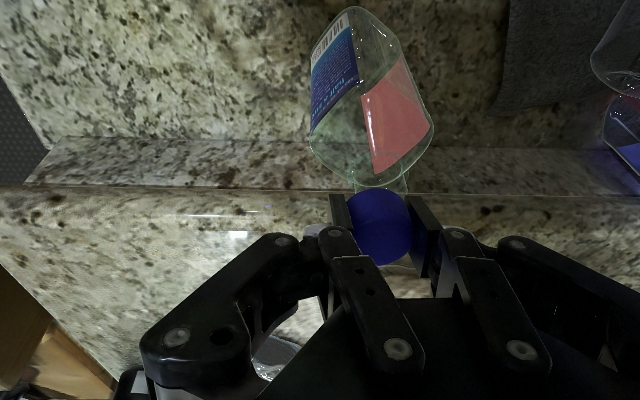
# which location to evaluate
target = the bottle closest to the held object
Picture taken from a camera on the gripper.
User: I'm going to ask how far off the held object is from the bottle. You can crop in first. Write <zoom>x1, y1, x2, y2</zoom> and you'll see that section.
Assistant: <zoom>310, 150, 450, 290</zoom>
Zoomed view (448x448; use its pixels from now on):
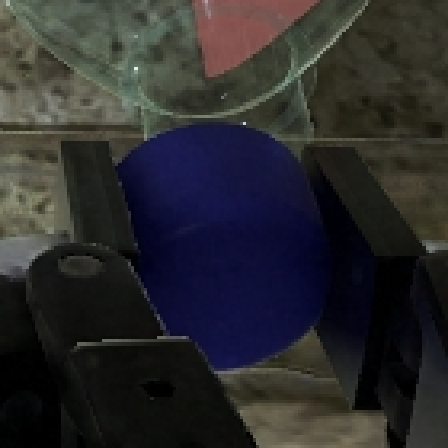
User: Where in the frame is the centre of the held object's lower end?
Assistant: (203, 210)
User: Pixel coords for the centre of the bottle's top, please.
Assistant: (229, 144)
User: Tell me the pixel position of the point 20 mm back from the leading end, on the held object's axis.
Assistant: (224, 302)
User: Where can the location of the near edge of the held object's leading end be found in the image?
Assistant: (186, 123)
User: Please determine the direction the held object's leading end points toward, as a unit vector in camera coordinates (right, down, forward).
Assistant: [-0.02, -0.57, 0.82]
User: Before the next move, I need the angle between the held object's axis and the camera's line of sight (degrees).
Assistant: 39°
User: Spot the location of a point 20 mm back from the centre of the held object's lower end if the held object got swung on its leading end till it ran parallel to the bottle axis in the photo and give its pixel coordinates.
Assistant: (220, 321)
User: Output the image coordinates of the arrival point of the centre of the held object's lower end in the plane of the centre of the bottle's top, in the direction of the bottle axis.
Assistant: (193, 148)
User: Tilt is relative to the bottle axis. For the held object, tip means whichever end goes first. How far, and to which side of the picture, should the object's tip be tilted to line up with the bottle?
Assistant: 3° to the right
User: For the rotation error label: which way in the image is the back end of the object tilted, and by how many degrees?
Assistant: Right, 3°
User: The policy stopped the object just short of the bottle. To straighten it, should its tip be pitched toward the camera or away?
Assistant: Its tip should be pitched toward the camera.
